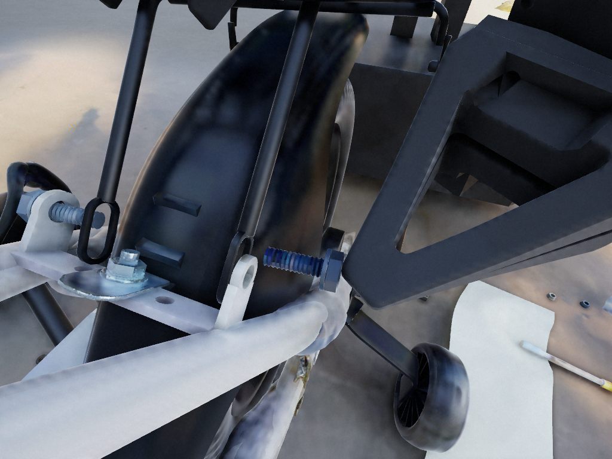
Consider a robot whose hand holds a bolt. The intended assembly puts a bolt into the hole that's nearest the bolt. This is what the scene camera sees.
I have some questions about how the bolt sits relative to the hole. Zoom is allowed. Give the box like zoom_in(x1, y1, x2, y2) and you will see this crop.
zoom_in(230, 200, 380, 350)
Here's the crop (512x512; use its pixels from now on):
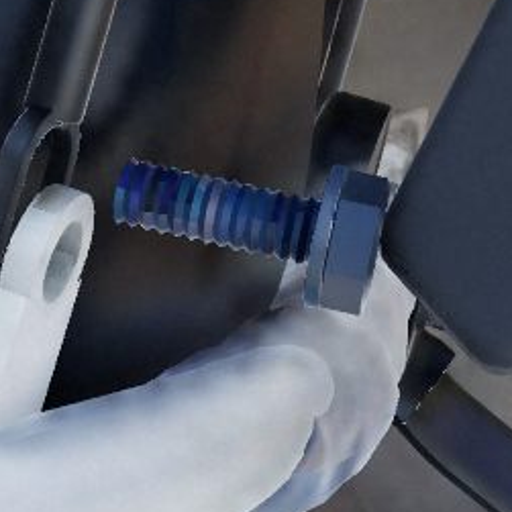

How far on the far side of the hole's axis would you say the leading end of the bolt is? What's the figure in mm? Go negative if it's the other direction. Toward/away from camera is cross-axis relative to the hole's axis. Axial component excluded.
1

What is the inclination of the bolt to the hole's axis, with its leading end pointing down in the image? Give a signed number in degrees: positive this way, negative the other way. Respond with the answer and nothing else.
4

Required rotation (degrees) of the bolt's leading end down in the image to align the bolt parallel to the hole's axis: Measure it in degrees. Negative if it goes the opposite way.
-4

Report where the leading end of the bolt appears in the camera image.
(125, 190)

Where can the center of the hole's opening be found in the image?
(63, 261)

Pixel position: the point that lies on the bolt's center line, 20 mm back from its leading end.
(354, 241)

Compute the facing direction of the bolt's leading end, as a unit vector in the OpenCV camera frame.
[-0.97, -0.20, 0.16]

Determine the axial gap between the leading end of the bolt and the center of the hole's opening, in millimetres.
3 mm

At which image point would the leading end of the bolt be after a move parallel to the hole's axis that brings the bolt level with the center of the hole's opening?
(96, 181)
